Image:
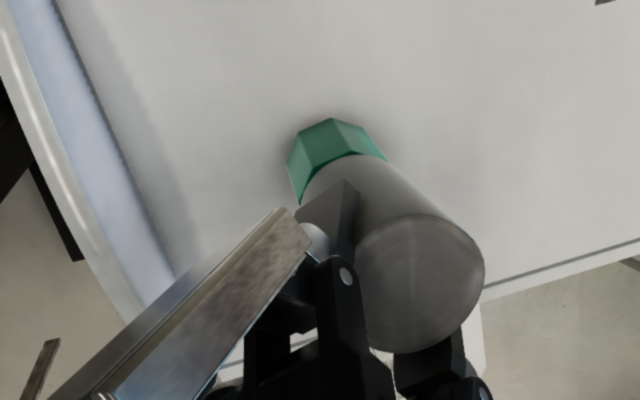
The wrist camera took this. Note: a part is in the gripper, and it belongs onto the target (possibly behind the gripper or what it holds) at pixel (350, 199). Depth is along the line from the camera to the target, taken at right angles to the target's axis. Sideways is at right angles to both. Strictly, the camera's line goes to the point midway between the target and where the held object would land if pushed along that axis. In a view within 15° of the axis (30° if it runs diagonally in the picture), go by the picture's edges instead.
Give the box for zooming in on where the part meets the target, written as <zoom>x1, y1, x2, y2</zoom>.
<zoom>210, 80, 490, 360</zoom>
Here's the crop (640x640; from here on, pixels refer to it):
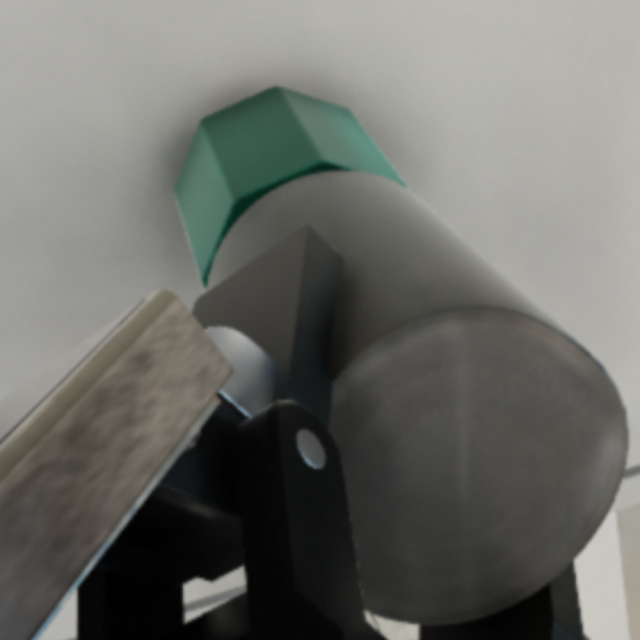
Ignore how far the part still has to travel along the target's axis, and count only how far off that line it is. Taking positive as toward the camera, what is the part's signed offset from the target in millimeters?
-3 mm
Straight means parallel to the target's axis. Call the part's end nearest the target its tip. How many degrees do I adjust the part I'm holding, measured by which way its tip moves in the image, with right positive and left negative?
3°
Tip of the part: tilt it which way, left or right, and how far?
3° to the right
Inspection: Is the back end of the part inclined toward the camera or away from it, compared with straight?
The back end is inclined 5° toward the camera.
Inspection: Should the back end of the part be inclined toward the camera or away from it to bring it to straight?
The back end should be inclined 5° away from the camera.
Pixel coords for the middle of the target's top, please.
(321, 273)
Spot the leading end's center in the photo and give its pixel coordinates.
(331, 292)
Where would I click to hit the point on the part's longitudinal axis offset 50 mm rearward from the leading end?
(426, 431)
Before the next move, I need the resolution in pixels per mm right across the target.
6.0
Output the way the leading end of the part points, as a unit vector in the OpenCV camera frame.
[-0.19, -0.35, 0.92]
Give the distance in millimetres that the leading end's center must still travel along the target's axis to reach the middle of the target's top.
3 mm
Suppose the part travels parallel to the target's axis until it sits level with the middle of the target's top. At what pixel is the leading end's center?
(327, 285)
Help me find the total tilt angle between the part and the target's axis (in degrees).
6 deg
